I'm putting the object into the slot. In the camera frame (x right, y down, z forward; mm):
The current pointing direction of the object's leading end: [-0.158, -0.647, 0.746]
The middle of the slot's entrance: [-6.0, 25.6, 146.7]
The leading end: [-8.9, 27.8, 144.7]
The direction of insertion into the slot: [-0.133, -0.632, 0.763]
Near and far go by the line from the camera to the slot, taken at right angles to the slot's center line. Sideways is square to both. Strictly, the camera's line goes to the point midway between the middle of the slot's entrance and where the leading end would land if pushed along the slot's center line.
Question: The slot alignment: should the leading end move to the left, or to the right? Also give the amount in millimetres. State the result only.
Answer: Right, 3.3 mm
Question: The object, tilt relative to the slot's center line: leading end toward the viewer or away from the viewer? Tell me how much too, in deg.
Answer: Toward, 1 degree
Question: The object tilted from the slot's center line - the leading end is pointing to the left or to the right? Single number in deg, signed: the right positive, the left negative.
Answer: -1
